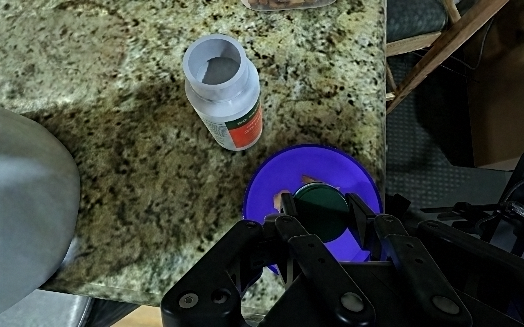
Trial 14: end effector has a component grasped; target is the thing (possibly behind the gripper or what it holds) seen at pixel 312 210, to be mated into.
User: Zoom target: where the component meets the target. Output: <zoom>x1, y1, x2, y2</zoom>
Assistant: <zoom>130, 47, 410, 327</zoom>
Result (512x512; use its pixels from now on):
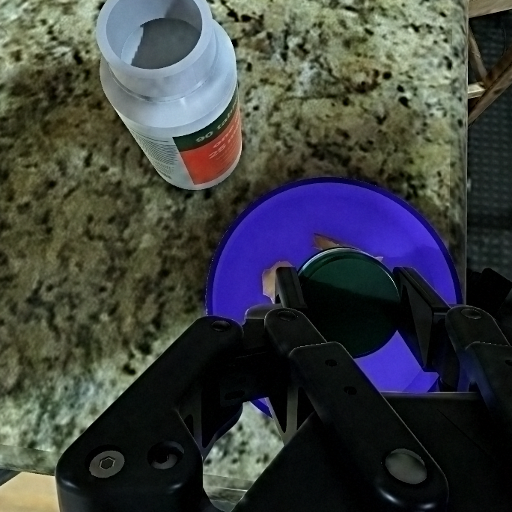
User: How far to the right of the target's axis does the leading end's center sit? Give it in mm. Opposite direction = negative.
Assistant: -1.8
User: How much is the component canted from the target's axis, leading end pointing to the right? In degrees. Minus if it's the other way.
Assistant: -0.6
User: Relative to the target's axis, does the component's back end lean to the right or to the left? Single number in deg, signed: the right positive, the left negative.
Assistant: 0.6
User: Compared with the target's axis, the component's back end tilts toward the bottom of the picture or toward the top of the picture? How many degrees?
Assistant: 17.4 degrees down
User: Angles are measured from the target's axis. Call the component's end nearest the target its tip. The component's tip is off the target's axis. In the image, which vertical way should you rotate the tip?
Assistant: Down
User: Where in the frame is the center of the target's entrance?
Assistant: [333, 298]
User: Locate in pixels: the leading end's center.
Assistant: [340, 296]
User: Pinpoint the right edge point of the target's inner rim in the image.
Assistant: [456, 298]
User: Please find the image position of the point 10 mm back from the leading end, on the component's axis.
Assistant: [346, 304]
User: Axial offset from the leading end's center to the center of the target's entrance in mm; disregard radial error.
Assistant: Unclear from nearly end-on: roughly 17 to 38 mm. A side view would help.
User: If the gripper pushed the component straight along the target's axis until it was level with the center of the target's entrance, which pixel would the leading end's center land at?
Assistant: [329, 299]
